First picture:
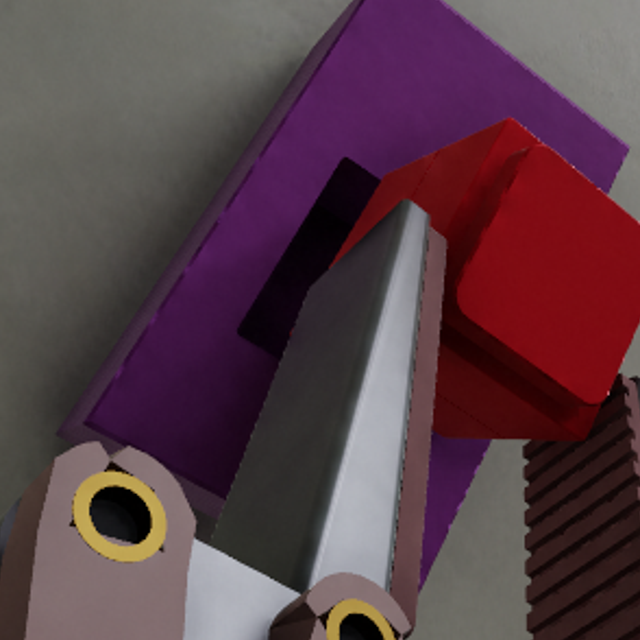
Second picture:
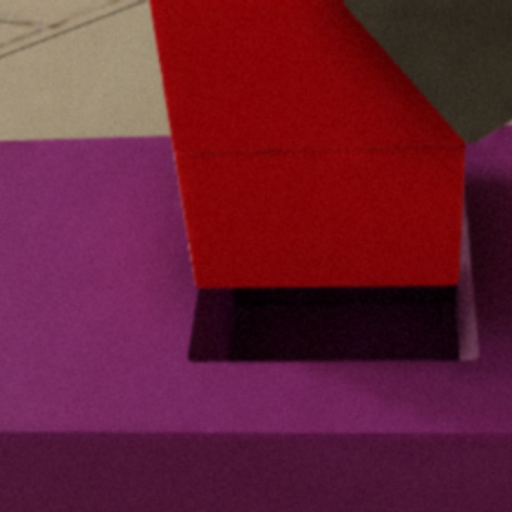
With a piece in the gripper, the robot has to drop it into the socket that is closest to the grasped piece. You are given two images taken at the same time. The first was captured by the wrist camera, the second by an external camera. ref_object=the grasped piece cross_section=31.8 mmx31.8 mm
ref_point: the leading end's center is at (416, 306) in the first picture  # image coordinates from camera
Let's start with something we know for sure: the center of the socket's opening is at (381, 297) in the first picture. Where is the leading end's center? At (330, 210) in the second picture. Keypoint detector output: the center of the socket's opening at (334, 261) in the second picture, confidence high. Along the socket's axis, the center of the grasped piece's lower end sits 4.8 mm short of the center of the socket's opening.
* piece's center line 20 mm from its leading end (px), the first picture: (477, 293)
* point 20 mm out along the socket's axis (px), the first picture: (429, 278)
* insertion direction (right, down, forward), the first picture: [-0.49, 0.18, 0.85]
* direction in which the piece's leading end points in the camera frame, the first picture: [-0.56, 0.13, 0.82]
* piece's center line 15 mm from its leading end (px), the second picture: (324, 109)
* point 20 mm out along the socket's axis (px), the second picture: (327, 136)
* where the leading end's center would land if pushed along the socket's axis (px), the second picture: (331, 238)
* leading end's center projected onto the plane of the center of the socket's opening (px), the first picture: (405, 310)

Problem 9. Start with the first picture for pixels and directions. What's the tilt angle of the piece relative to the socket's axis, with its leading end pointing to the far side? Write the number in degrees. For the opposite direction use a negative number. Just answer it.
-3

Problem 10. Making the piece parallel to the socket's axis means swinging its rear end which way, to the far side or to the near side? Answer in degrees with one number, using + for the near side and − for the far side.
3

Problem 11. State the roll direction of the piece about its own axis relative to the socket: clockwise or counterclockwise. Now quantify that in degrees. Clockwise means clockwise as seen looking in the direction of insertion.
0°

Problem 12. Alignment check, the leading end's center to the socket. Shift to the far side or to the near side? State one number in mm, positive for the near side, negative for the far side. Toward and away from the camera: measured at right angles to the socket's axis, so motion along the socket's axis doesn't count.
3.2

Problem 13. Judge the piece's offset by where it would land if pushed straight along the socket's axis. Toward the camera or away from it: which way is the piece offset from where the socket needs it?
Away

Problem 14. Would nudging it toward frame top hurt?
No

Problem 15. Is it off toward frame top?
No

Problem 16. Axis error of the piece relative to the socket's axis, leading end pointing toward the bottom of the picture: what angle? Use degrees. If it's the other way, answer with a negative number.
-4
